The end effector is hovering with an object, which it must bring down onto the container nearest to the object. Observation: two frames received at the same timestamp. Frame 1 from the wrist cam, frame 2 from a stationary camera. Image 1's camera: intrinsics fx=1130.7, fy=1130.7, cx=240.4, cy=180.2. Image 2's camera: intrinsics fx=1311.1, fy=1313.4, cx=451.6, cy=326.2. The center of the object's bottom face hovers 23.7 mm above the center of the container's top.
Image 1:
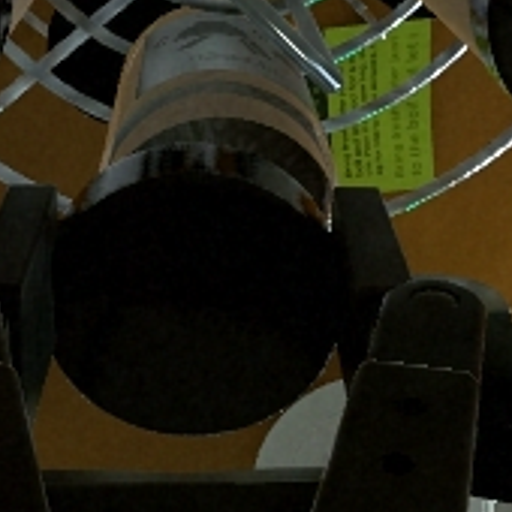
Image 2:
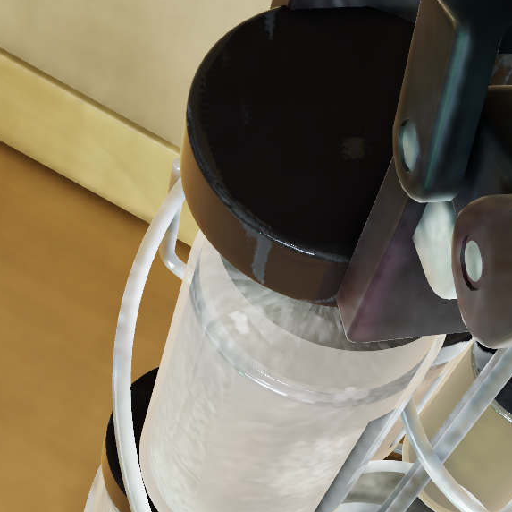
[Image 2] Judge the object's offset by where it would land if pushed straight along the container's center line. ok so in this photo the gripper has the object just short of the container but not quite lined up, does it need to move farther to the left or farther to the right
farther to the right
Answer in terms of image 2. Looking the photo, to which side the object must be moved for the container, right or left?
Right
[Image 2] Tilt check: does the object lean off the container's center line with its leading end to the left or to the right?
Right
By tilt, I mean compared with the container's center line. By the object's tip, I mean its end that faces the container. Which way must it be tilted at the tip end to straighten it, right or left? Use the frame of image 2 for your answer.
left
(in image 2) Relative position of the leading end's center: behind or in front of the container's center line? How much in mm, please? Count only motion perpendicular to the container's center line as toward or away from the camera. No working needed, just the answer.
Behind, 2 mm
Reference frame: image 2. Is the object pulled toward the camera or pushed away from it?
pushed
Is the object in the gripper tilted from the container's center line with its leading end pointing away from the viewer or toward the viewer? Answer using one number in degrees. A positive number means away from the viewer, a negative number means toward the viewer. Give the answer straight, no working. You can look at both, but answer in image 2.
1
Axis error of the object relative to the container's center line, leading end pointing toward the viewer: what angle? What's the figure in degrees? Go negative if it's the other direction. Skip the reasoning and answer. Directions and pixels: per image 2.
-1
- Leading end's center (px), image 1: (193, 273)
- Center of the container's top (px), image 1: (218, 202)
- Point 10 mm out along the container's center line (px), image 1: (219, 223)
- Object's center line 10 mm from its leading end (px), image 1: (193, 306)
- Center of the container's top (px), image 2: (325, 281)
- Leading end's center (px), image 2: (336, 174)
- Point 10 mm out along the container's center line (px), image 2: (339, 248)
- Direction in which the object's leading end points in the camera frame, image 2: [-0.24, 0.47, 0.85]
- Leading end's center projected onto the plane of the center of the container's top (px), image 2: (302, 258)
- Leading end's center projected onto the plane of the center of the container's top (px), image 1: (193, 217)
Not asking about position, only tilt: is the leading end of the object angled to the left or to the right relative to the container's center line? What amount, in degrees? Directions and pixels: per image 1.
Right, 1°
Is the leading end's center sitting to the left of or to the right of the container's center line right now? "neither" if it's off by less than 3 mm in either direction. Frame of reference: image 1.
Left
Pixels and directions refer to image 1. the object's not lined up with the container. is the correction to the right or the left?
to the right
